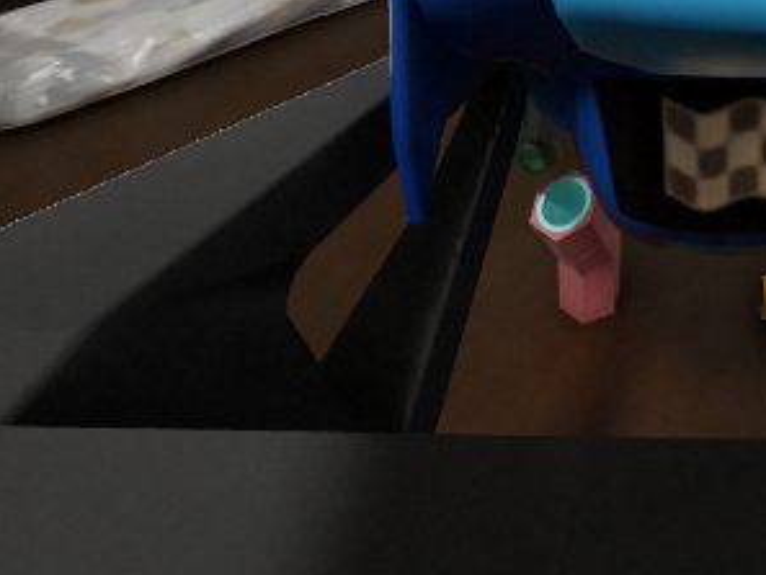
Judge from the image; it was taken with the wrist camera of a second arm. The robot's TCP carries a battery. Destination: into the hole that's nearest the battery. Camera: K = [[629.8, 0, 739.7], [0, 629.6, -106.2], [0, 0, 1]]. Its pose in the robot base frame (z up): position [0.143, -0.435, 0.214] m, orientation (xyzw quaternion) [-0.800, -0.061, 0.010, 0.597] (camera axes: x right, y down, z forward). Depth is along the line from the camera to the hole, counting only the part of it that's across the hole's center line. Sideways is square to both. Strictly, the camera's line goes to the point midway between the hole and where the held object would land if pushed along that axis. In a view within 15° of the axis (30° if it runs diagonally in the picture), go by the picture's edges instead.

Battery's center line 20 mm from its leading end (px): (522, 129)
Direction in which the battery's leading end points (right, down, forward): [0.08, 0.75, 0.66]
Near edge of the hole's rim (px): (575, 219)
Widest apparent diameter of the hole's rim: 50 px
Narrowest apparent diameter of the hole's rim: 39 px
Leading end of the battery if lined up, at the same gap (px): (544, 174)

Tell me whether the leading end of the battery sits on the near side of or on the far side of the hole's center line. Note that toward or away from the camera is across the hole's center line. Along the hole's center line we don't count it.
Far side

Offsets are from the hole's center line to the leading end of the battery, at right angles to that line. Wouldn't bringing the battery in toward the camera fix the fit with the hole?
Yes
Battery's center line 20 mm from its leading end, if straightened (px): (521, 129)

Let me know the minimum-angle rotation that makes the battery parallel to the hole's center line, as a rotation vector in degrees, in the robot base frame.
[0, -1, 0]
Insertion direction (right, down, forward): [0.10, 0.74, 0.66]

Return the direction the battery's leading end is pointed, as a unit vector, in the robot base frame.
[0.09, 0.43, -0.90]

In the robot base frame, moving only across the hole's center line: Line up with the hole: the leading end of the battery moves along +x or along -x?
+x
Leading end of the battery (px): (539, 157)
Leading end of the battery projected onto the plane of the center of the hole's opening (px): (559, 186)
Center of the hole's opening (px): (564, 203)

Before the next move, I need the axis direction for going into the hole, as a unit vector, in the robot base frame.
[0.10, 0.44, -0.89]
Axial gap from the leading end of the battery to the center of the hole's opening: 24 mm
